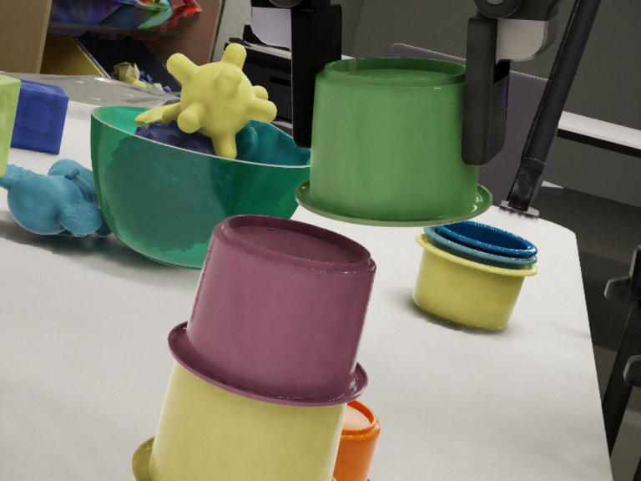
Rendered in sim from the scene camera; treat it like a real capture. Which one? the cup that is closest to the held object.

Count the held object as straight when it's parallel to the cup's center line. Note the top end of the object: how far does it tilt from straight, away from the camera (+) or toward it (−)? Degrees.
-6°
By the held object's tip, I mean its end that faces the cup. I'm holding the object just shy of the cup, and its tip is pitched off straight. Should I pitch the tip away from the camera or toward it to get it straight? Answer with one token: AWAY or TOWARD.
TOWARD
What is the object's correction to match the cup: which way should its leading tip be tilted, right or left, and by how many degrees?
Left, 12 degrees
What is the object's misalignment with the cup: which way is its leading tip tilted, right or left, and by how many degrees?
Right, 12 degrees
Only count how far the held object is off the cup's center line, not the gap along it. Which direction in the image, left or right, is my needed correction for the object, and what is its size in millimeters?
Left, 23.3 mm
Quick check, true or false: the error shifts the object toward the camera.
False
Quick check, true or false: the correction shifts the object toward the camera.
True
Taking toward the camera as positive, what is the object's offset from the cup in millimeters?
-2.0 mm
